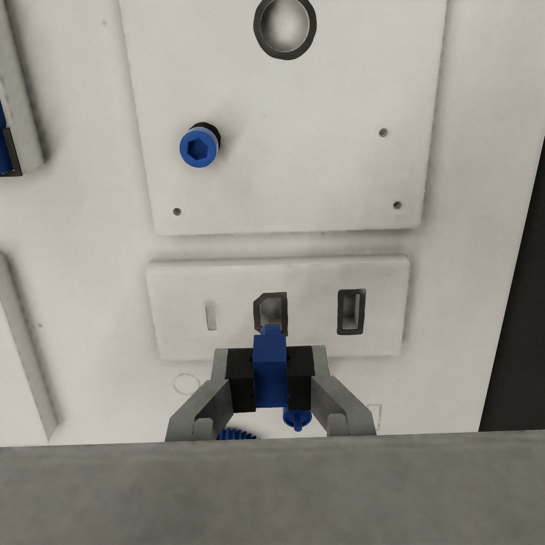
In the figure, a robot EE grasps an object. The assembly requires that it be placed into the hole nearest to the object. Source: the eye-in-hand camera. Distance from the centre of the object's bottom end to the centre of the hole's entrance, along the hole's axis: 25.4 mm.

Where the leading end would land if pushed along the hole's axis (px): [271, 308]
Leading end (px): [270, 341]
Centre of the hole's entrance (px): [270, 315]
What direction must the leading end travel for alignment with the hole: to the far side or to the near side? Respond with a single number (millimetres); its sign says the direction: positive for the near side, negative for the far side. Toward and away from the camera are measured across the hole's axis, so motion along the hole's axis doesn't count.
-3.5
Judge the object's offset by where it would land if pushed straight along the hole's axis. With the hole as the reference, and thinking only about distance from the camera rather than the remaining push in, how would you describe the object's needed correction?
Further from the camera
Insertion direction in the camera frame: [0.00, -0.45, 0.89]
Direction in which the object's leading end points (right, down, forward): [0.00, -0.46, 0.89]
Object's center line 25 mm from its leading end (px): [270, 382]
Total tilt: 0.6°
